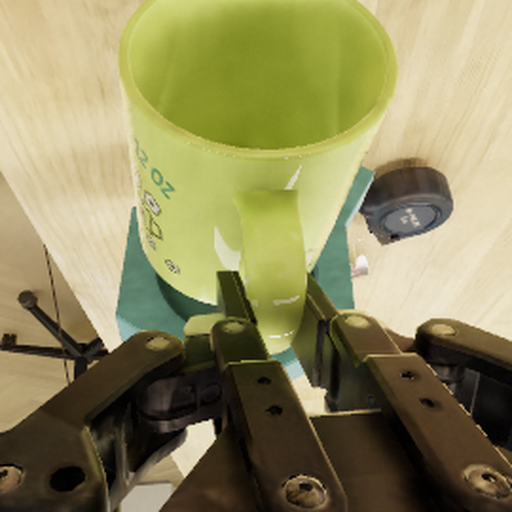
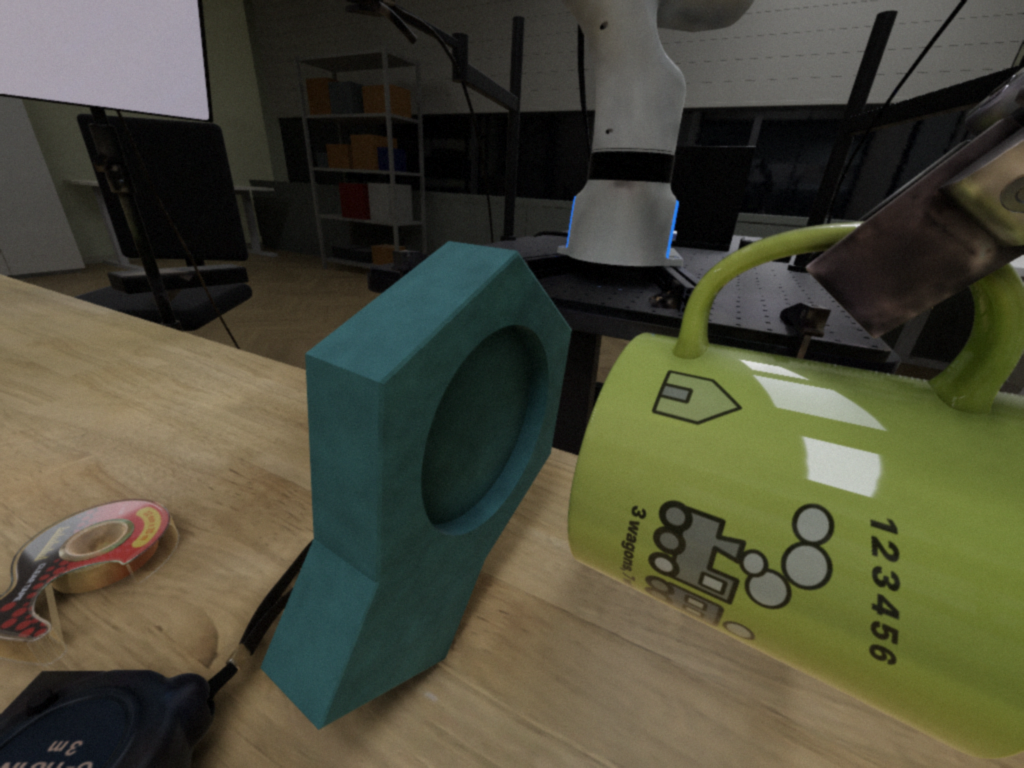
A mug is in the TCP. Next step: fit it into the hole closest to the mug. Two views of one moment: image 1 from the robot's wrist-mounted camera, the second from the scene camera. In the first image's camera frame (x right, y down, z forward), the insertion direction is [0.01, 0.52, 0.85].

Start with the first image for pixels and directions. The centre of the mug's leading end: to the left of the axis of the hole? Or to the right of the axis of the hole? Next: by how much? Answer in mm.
Left, 5.6 mm
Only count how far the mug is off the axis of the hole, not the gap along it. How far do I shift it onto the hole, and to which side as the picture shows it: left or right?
5.6 mm to the right
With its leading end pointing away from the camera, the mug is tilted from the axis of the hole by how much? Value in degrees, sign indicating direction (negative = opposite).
2
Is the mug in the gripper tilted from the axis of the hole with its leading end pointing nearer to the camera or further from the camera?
Further
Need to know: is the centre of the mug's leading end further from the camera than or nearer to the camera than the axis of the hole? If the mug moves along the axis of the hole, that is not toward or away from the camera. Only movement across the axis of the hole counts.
Nearer
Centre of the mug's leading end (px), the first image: (230, 225)
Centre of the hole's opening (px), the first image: (236, 264)
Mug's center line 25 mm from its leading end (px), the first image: (235, 191)
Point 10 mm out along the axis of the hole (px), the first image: (238, 254)
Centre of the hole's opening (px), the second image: (497, 431)
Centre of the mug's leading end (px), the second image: (617, 446)
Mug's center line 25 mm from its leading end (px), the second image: (689, 469)
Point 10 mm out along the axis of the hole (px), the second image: (517, 439)
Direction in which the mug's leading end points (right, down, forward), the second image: [-0.84, -0.24, 0.49]
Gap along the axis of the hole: 47.8 mm
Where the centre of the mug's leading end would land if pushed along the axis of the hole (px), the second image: (508, 407)
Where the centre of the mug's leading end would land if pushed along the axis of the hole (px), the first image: (224, 277)
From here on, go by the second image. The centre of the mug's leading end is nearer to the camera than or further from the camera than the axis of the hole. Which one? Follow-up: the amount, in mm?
Further, 1.6 mm
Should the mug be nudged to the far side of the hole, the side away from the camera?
No
